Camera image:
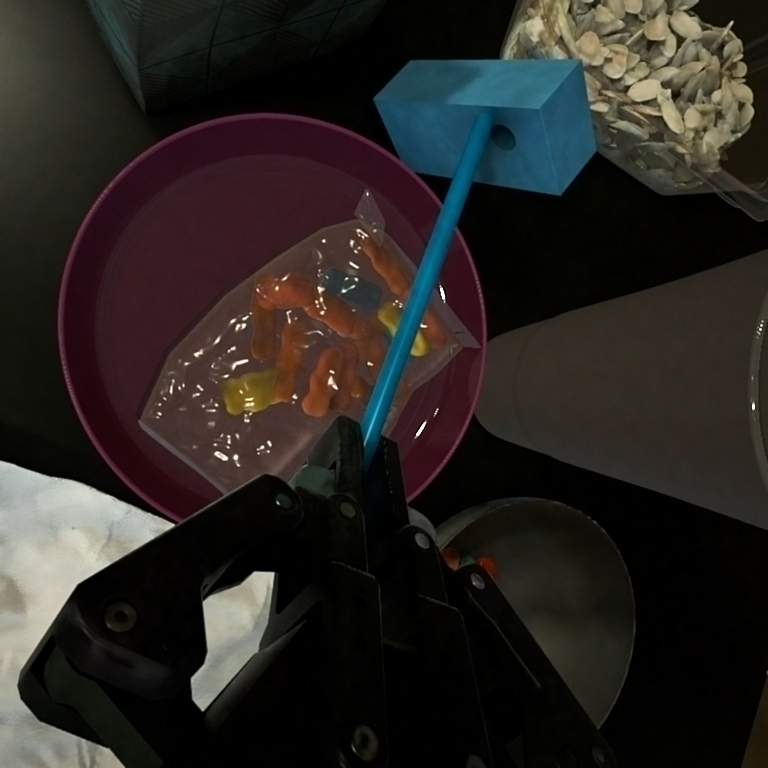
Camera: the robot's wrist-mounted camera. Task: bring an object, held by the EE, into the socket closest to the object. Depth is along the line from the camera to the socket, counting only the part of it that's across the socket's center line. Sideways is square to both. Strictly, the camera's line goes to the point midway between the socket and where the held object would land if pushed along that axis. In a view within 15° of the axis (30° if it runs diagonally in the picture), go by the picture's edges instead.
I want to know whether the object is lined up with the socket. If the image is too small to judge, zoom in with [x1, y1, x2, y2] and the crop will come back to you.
[420, 40, 570, 190]
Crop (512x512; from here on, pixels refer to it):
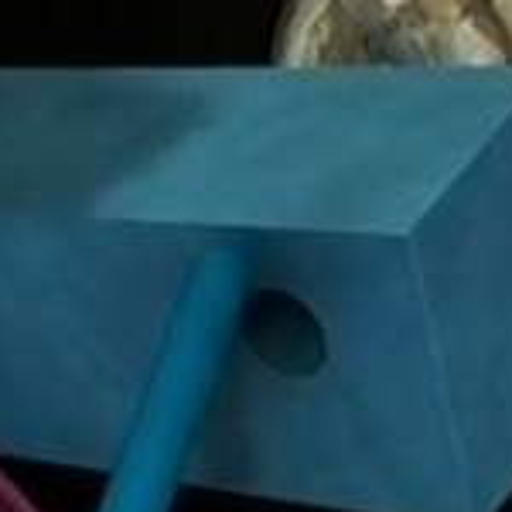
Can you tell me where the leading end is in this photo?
[223, 266]
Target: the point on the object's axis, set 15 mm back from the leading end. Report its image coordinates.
[185, 368]
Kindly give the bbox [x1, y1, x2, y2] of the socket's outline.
[239, 287, 327, 377]
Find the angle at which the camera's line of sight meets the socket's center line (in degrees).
52 deg
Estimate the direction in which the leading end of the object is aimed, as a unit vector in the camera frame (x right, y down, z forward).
[0.33, -0.89, 0.31]
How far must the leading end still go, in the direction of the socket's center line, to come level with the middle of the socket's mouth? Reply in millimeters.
3.1 mm
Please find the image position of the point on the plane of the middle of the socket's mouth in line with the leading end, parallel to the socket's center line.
[238, 249]
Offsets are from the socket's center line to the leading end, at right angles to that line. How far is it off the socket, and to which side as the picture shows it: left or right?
10.2 mm to the left
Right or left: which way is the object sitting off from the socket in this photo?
left
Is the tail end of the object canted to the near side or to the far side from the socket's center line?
near side
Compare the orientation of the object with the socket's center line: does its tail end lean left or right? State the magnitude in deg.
right, 17 deg
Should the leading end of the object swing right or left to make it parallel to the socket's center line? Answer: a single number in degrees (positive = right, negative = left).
17
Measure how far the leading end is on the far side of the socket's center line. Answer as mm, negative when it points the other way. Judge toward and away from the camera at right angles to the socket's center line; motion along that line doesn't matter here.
-4.6
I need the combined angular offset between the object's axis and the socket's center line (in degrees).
19 deg
